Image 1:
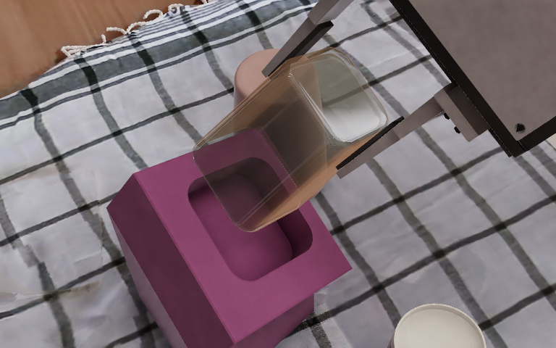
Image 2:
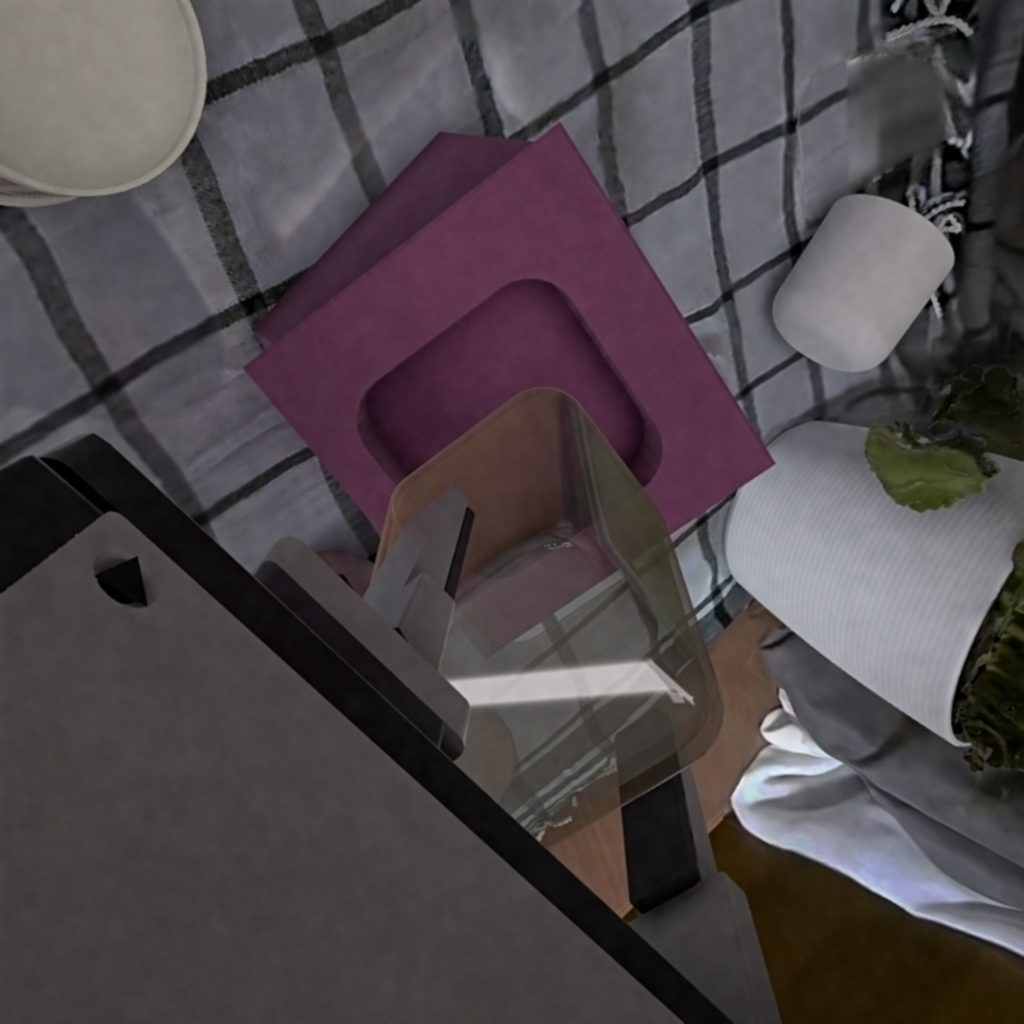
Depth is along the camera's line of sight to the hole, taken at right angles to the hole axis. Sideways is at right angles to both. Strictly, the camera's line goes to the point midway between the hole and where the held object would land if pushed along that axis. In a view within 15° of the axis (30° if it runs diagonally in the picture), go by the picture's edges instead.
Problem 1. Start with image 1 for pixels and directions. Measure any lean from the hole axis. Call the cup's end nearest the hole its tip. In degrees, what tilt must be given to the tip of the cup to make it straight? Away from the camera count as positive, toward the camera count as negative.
+4°

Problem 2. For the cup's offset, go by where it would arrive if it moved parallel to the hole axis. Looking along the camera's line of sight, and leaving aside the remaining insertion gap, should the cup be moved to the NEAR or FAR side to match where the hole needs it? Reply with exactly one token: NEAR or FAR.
NEAR

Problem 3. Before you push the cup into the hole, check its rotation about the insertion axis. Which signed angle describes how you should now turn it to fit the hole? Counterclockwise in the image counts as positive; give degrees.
-2°

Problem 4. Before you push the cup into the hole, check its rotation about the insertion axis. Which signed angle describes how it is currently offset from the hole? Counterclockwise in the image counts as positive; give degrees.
+2°

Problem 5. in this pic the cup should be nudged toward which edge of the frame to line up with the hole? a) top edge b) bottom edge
b
